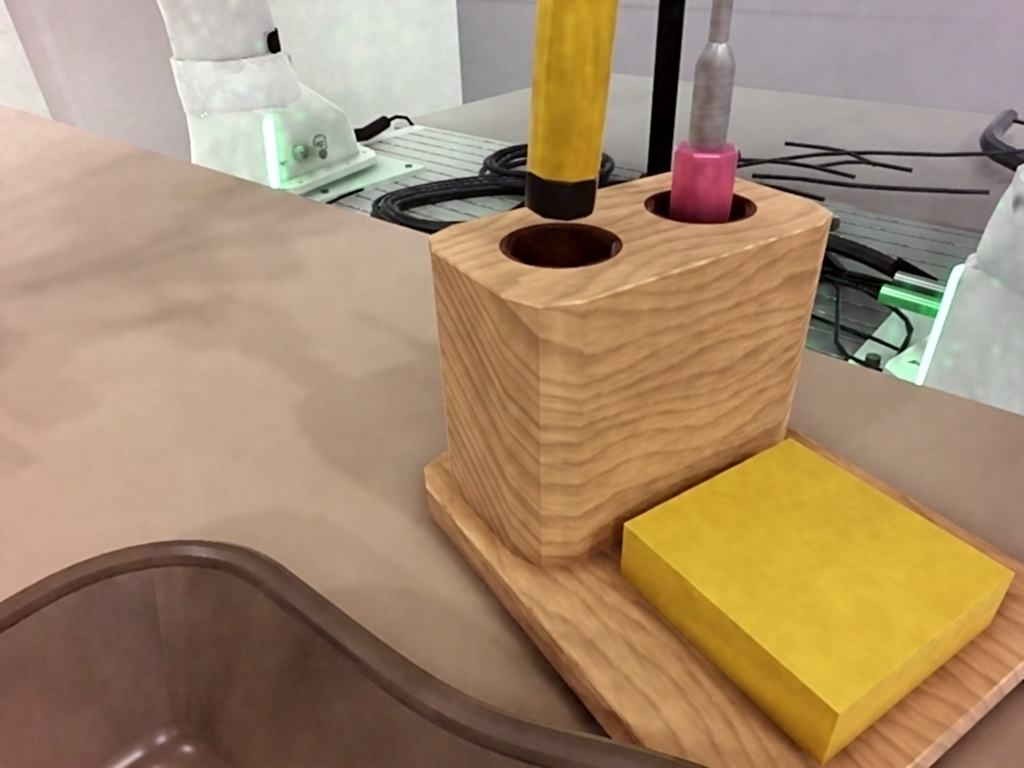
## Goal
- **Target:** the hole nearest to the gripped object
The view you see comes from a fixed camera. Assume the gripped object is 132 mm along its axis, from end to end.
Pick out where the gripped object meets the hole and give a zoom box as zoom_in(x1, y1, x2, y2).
zoom_in(310, 0, 710, 400)
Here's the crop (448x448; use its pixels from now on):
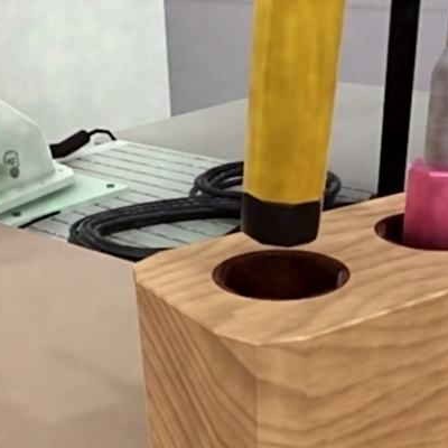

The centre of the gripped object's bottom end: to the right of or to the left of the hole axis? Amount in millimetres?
0.2 mm left

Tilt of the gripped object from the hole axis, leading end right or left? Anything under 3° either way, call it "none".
left

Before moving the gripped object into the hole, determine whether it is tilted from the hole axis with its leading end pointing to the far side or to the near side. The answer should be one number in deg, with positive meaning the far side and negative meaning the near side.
1

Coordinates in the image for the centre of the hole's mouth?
(280, 273)

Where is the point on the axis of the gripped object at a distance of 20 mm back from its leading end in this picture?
(291, 113)

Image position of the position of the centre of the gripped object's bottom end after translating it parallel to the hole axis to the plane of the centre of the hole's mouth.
(279, 273)

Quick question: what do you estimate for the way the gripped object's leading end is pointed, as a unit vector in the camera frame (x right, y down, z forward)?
[-0.05, 0.83, 0.56]

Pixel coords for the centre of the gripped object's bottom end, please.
(279, 234)
